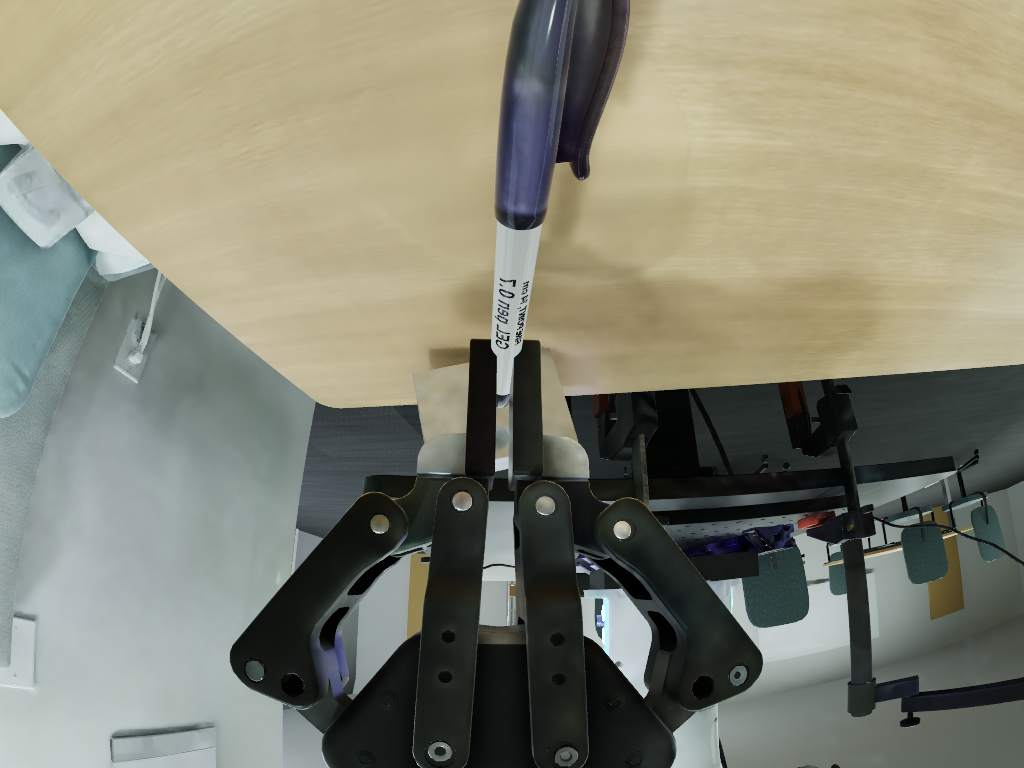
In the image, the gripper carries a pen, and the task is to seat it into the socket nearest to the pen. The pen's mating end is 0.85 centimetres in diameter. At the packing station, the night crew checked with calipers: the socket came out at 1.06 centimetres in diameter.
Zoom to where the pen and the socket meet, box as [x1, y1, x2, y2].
[430, 340, 590, 500]
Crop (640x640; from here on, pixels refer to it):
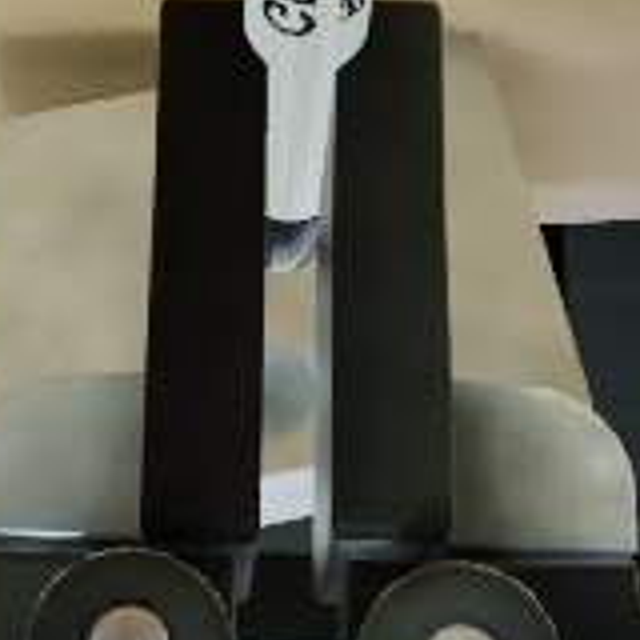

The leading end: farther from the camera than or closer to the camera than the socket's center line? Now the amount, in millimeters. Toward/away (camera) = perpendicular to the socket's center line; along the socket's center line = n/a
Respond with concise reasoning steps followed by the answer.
Leading end at (281, 246), socket at (268, 389)
Gap along the axis ≈ 53.5 mm
Pushed straight in, it lands at (265, 431)
Its miss has a component of 42.3 px closer to the camera
Scale that way ≈ 8.58 px/mm
Offset = 42.3 / 8.58 = 4.9 mm
=> 4.9 mm closer

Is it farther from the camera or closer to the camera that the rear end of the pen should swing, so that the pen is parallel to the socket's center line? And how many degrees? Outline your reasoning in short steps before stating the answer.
If it were straight, the pen would be seen about 23° from end-on
It's seen about 23° from end-on
Its rear end leans 23 - 23 = 0°
=> 0 degrees

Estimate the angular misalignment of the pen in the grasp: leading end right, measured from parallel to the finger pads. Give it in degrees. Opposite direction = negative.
0
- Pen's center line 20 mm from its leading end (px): (293, 143)
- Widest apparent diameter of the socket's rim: 96 px
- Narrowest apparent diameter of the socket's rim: 90 px
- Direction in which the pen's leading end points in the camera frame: [-0.07, 0.42, 0.91]
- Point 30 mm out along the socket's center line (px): (276, 292)
